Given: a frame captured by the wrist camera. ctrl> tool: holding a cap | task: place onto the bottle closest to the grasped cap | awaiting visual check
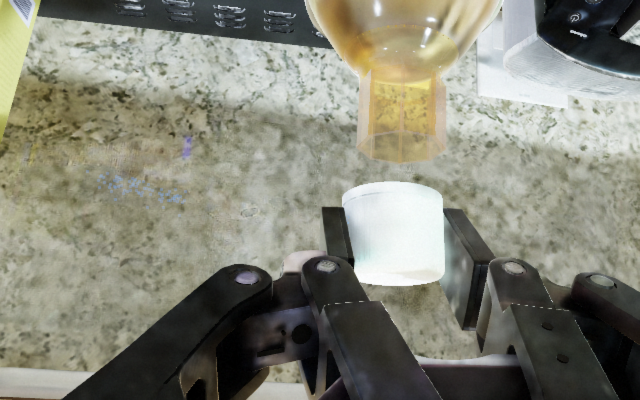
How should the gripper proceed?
Swing the cap's back end 4 degrees farther from the camera, pivoting on its leading end. Move the cap 2.5 mm right and 12.1 mm closer to the camera. Then slide it straight on.
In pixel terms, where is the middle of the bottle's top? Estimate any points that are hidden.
[400, 148]
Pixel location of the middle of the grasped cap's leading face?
[391, 199]
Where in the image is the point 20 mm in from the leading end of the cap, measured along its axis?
[390, 260]
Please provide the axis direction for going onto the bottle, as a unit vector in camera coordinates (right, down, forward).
[0.06, -0.95, 0.29]
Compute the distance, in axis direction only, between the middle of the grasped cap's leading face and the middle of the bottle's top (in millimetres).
12.6 mm
